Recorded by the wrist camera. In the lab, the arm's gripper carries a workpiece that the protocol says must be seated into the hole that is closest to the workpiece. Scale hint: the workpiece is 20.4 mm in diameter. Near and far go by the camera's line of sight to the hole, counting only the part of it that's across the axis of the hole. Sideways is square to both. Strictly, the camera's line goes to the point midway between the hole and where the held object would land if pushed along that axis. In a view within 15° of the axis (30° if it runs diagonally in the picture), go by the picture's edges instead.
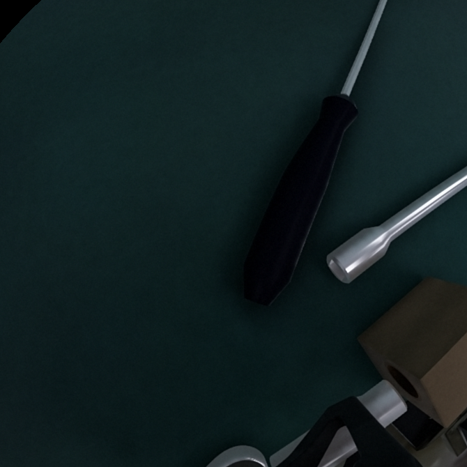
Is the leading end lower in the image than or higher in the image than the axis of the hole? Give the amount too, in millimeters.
Lower, 2.3 mm
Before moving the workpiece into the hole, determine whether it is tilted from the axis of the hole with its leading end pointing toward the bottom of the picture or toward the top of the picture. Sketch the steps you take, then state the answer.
Leading end at (396, 394)
30 mm back along its center line: (343, 433)
If it were straight, that would be at (347, 438)
The difference has a component of 6.5 px toward the top of the picture
At about 2.2 px/mm, that's 6.5 / 2.2 = 3.0 mm
Its back end leans asin(3.0 / 30) = 6° that way, so its leading end points toward the bottom of the picture
Answer: Down
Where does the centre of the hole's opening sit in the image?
(402, 381)
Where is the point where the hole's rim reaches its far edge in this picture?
(399, 384)
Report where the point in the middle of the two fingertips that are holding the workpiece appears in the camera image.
(355, 420)
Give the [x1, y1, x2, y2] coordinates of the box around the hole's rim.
[387, 365, 418, 398]
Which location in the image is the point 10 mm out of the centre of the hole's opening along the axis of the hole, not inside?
(387, 395)
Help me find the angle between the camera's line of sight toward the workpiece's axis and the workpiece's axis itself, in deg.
82 deg
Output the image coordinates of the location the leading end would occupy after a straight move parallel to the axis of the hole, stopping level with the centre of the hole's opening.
(408, 383)
